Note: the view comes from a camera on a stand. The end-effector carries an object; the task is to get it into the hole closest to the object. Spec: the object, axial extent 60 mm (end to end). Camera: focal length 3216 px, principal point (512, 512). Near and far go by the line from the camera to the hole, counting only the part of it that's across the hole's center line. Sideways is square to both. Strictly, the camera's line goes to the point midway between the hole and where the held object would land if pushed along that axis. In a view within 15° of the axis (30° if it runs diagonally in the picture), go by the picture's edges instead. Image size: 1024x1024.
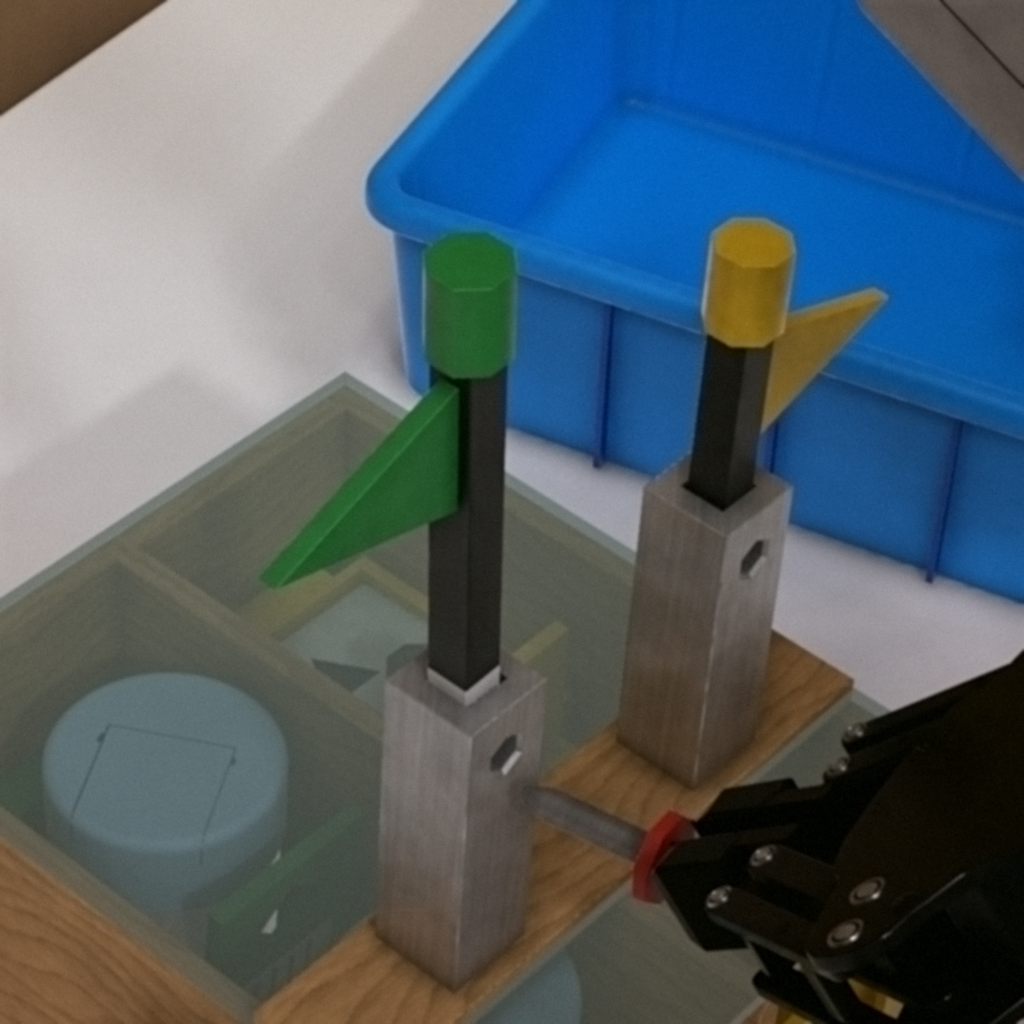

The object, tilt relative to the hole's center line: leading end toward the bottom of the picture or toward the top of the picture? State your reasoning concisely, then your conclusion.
Leading end at (524, 793)
20 mm back along its center line: (621, 838)
If it were straight, that would be at (612, 853)
The difference has a component of 17.4 px toward the top of the picture
At about 5.86 px/mm, that's 17.4 / 5.86 = 3.0 mm
Its rear end leans asin(3.0 / 20) = 9° that way, so its leading end points toward the bottom of the picture
Answer: Down

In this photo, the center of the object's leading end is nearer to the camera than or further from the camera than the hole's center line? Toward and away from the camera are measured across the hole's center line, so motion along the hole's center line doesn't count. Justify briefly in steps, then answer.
Leading end at (524, 793), hole at (505, 755)
Gap along the axis ≈ 4.7 mm
Pushed straight in, it lands at (503, 779)
Its miss has a component of 11.7 px further from the camera
Scale that way ≈ 2.44 px/mm
Offset = 11.7 / 2.44 = 4.8 mm
Answer: Further

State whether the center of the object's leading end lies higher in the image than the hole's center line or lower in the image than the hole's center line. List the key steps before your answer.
Leading end at (524, 793), hole at (505, 755)
Gap along the axis ≈ 4.7 mm
Pushed straight in, it lands at (503, 779)
Its miss has a component of 20.8 px toward the bottom of the picture
Scale that way ≈ 5.76 px/mm
Offset = 20.8 / 5.76 = 3.6 mm
Answer: Lower
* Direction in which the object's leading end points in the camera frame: [-0.83, -0.35, 0.43]
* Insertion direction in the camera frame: [-0.75, -0.47, 0.46]
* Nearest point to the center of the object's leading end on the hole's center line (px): (526, 769)
